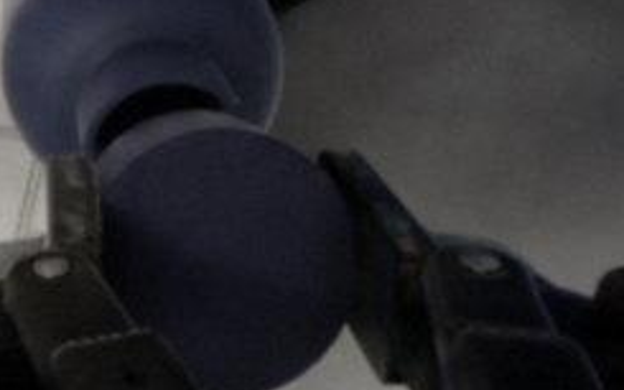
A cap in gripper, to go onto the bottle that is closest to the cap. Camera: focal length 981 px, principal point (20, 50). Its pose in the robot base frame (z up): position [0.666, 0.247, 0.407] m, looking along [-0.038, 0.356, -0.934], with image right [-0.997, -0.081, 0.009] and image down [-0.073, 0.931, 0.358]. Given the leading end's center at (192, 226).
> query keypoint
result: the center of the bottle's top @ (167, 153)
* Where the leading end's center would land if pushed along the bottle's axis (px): (164, 141)
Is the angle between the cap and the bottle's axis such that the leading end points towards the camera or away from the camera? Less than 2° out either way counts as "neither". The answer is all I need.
Away
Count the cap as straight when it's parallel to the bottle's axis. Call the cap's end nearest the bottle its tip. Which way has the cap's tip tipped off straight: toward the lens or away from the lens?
Away from the lens, by 17°.
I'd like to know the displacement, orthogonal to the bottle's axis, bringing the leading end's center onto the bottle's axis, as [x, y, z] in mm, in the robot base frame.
[-1.0, 2.6, 0.0]
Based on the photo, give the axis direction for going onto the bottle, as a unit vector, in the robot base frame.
[0.00, 0.00, -1.00]
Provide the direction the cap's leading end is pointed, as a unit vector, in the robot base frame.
[-0.04, 0.31, -0.95]
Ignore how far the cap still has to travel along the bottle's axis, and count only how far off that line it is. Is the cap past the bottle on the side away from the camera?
No
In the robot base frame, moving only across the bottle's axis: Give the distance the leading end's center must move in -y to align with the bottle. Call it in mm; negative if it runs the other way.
-2.6
